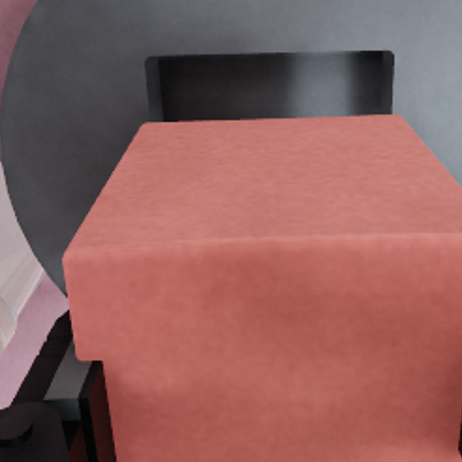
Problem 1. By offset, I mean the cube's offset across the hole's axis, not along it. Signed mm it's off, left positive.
-1 mm

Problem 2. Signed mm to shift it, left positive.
1 mm

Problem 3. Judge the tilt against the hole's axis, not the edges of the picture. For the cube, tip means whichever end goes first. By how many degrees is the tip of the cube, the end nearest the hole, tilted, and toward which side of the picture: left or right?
1.8° to the left

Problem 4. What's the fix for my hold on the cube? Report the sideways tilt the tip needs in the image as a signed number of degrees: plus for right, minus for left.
1.8°

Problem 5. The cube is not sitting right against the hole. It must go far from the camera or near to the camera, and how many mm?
Near to the camera, by 9 mm.

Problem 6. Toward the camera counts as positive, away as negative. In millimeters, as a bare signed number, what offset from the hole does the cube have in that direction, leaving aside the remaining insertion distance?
-9
